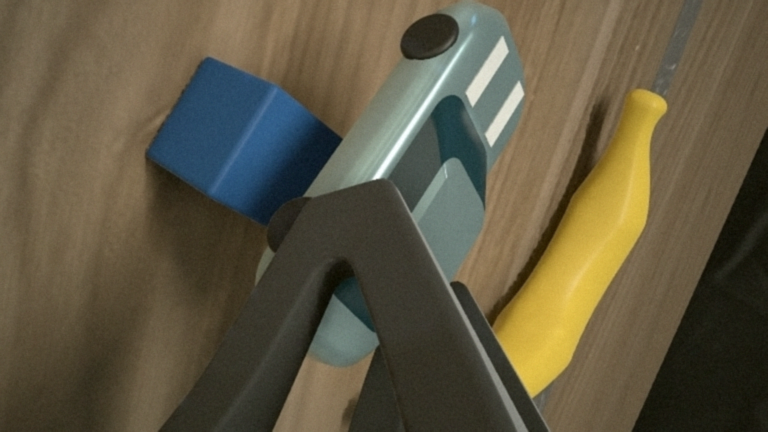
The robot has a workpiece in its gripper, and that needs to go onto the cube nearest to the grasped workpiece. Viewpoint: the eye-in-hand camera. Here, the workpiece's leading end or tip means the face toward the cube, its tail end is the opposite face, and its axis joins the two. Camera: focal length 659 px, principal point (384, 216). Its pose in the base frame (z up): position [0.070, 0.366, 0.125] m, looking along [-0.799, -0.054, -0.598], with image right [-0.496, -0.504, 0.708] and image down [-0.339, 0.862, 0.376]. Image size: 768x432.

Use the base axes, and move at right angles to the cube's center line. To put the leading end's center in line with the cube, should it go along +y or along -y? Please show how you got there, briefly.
Move toward the bottom of the picture ≈ 7.8 mm, along [-0.10, 1.00, 0.00]
Move to the far side ≈ -4.2 mm, along [-1.00, -0.10, 0.00]
y: 7.8 × 1.0 + -4.2 × -0.1 = 8.2 mm
=> +y

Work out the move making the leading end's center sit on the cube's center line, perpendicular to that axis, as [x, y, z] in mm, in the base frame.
[3.4, 8.2, 0.0]

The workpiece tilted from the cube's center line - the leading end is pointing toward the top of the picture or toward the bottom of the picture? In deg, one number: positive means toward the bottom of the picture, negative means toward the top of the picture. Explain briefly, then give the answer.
Leading end at (378, 171)
20 mm back along its center line: (464, 198)
If it were straight, that would be at (459, 209)
The difference has a component of 12.3 px toward the top of the picture
At about 5.75 px/mm, that's 12.3 / 5.75 = 2.1 mm
Its tail end leans asin(2.1 / 20) = 6° that way, so its leading end points toward the bottom of the picture
=> 6

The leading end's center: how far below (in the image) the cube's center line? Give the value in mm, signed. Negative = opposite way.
-7.8

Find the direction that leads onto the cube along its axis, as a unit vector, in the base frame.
[0.00, 0.00, -1.00]

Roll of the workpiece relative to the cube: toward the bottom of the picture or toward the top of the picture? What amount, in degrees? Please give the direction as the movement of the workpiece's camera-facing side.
Up, 12°

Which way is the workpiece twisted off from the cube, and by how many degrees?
Clockwise, 12°

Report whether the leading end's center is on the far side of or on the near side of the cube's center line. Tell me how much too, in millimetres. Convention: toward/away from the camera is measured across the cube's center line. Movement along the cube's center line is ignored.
Far side, 4.2 mm

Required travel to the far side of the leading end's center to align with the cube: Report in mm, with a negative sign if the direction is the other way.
-4.2

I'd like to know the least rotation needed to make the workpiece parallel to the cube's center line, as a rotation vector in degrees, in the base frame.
[-6, -1, 0]

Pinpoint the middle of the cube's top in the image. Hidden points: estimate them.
(283, 167)

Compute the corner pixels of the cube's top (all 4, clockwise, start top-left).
(276, 81), (349, 140), (289, 241), (205, 198)

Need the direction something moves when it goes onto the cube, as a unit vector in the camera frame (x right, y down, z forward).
[-0.71, -0.38, 0.60]

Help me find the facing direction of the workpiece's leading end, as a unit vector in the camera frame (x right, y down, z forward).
[-0.75, -0.28, 0.60]

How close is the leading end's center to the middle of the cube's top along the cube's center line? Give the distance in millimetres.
19.5 mm

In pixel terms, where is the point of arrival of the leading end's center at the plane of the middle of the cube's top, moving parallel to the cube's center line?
(313, 140)
